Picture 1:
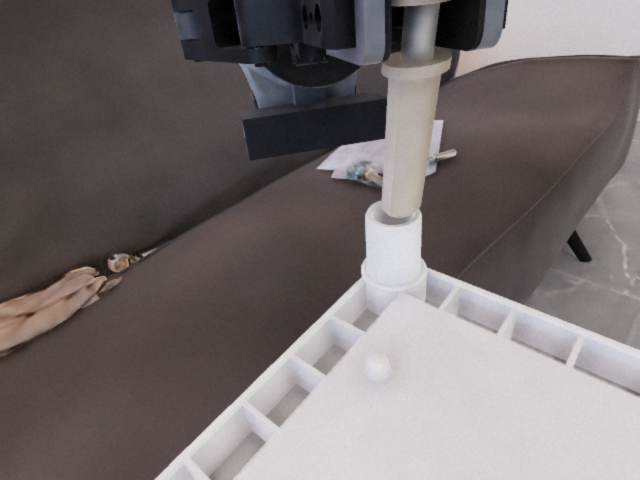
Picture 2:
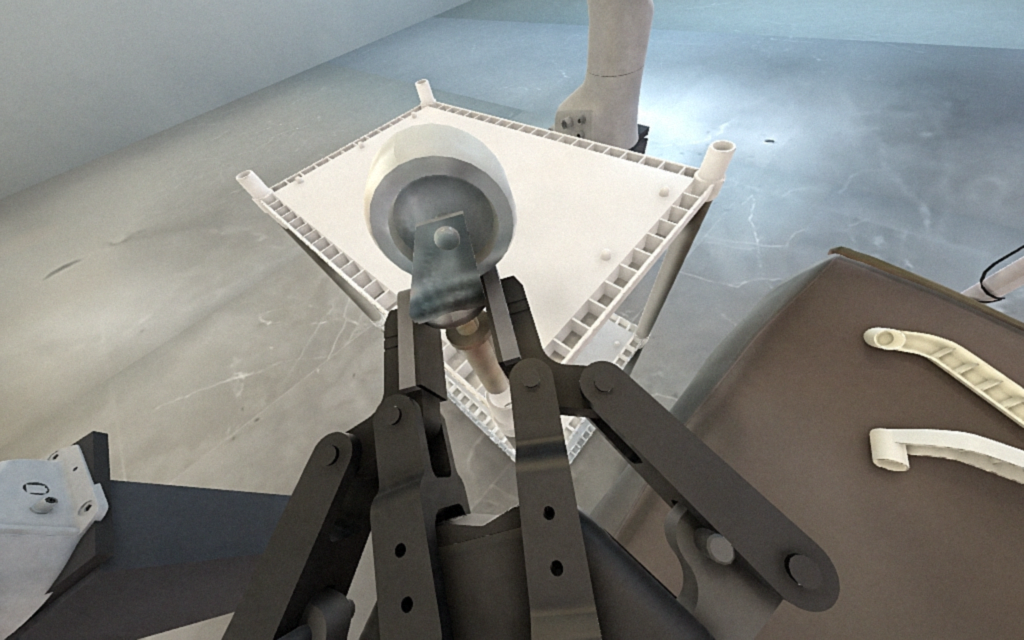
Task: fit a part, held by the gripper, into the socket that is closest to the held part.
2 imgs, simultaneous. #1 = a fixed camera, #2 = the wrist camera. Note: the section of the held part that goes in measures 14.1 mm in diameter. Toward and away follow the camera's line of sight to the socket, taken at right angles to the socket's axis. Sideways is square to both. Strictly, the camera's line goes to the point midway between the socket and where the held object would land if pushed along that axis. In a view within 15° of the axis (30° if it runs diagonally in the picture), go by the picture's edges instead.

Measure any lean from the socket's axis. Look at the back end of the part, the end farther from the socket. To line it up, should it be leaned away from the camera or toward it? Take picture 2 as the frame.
Toward it
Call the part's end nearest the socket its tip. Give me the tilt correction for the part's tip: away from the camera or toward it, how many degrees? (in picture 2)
Away from the camera, 5°
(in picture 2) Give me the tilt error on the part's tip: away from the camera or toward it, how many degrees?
Toward the camera, 5°
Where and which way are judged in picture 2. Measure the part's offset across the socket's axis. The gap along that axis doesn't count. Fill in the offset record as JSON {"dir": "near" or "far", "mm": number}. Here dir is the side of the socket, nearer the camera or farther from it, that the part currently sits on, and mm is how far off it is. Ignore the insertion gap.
{"dir": "far", "mm": 3.8}
